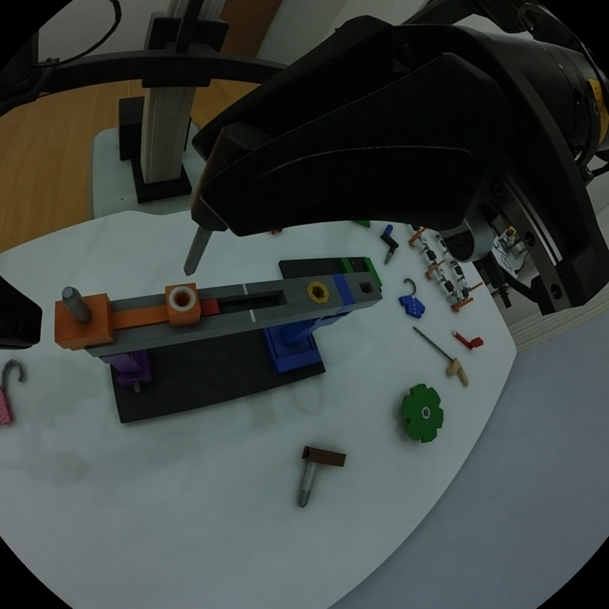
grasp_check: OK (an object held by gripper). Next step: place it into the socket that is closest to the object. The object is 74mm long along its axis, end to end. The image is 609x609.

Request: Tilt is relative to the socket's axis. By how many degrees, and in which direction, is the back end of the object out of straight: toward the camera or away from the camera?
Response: 2°, away from the camera
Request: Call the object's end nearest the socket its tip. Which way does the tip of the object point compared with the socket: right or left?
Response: Left
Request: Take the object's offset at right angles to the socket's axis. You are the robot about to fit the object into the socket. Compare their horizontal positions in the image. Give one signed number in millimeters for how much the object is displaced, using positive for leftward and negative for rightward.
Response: -1.9 mm
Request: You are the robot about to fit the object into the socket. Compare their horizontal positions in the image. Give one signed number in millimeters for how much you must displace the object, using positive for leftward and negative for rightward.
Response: +1.9 mm
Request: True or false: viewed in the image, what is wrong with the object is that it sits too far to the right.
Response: True
